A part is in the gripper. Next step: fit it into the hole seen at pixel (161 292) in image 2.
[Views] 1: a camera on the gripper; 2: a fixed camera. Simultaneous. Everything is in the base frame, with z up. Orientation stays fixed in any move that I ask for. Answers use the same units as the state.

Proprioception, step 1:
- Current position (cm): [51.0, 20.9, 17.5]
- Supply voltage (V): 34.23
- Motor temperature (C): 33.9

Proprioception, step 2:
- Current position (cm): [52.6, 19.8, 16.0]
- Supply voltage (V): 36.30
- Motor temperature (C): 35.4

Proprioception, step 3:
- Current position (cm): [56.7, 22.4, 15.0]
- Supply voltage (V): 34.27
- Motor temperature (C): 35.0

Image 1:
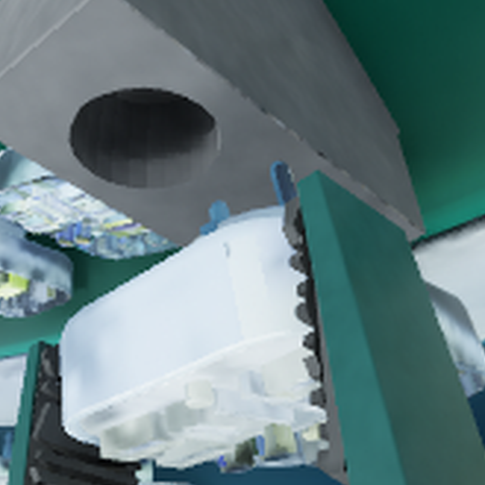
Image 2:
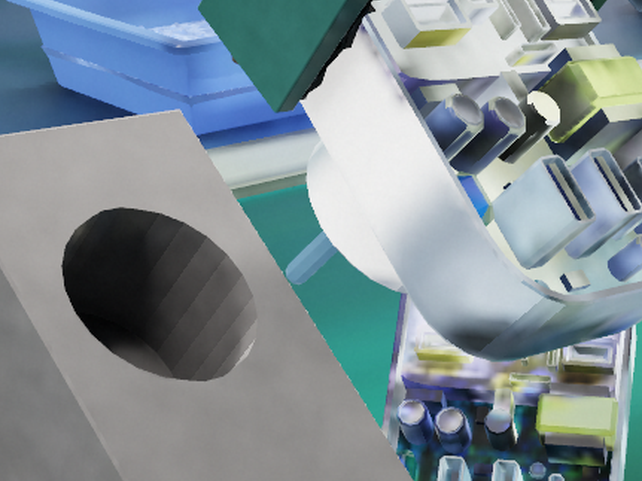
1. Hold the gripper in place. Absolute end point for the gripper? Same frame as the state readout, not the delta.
[56.7, 22.4, 15.0]
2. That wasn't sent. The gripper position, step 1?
[51.0, 20.9, 17.5]
